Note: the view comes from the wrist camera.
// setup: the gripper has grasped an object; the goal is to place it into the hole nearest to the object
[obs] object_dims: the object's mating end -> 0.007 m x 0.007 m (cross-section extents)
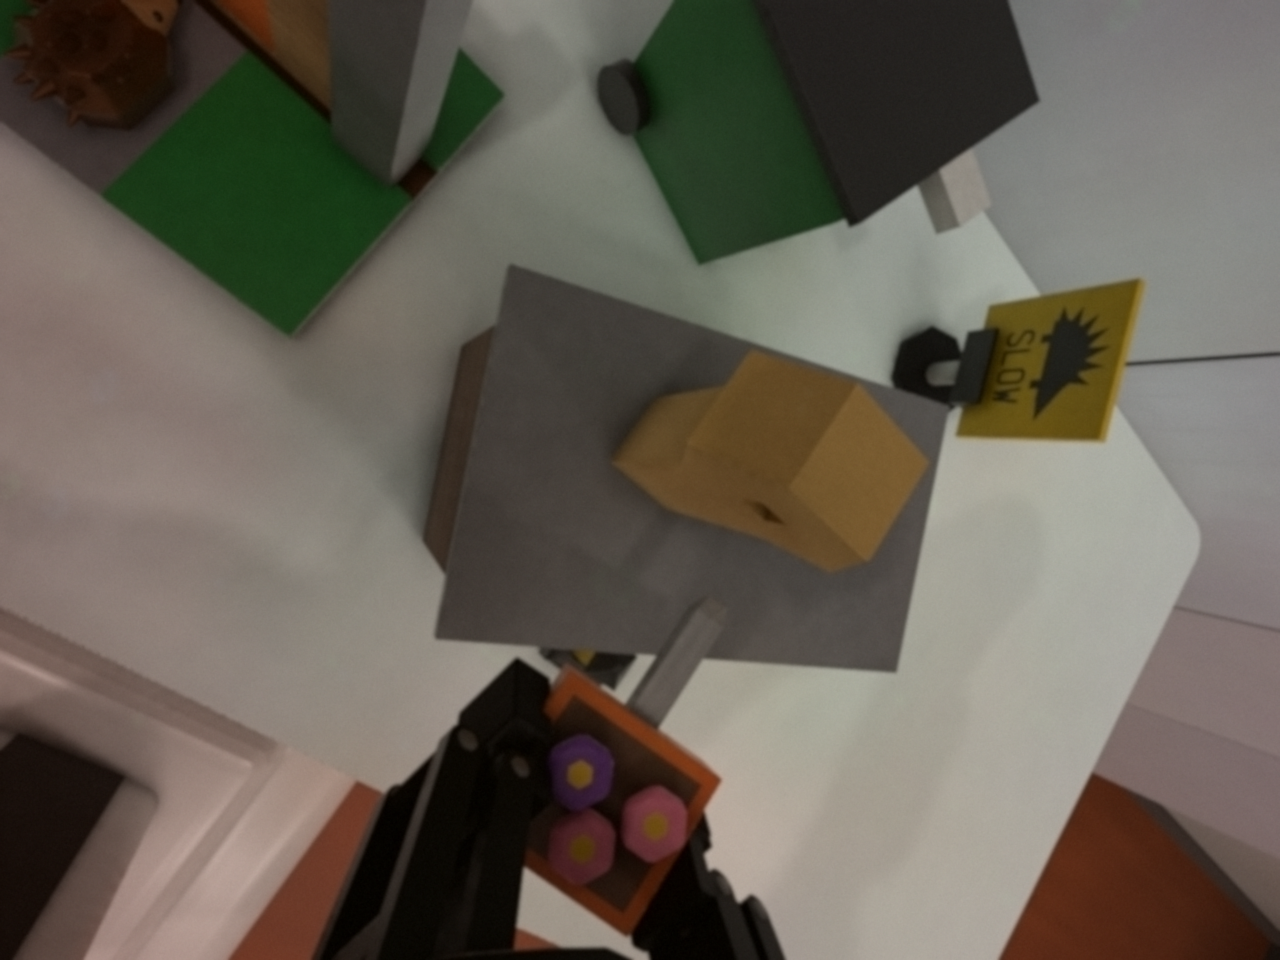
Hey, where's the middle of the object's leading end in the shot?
[715, 601]
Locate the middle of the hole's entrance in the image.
[763, 512]
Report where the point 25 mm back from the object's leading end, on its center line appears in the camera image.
[648, 704]
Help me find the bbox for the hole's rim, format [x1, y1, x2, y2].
[740, 498, 787, 525]
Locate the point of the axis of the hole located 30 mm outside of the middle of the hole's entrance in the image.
[687, 628]
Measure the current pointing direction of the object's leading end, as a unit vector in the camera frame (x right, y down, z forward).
[0.57, -0.79, 0.22]
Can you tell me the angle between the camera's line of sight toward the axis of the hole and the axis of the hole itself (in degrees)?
75
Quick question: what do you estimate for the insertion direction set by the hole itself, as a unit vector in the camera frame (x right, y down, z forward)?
[0.57, -0.80, 0.19]
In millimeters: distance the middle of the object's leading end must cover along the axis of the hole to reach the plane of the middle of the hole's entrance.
22.0 mm
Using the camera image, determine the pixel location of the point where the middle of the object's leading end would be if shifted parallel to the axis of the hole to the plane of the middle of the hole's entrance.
[771, 516]
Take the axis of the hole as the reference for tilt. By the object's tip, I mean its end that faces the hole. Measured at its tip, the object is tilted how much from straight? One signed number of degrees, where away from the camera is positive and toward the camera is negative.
+2°
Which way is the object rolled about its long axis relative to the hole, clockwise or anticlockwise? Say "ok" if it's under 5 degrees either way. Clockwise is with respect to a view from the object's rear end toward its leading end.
Anticlockwise
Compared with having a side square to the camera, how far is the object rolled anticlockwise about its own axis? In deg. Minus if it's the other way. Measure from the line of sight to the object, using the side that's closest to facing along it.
-14
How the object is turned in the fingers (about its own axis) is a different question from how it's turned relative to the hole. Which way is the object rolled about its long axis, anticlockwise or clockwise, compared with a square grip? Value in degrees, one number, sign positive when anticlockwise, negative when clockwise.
20
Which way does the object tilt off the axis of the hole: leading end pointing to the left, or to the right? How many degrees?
0 degrees
